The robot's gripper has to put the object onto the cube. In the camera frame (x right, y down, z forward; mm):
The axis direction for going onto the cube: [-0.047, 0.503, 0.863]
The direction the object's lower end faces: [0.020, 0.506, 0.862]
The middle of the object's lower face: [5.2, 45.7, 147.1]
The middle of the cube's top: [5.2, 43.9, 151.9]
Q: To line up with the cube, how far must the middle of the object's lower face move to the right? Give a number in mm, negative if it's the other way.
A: 0

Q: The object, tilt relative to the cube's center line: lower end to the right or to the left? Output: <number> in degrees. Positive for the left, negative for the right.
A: -4

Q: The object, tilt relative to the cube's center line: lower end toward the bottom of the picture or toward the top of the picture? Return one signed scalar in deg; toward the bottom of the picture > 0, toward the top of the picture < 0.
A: 0

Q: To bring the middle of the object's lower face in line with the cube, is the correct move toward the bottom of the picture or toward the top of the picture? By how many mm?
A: 4 mm up
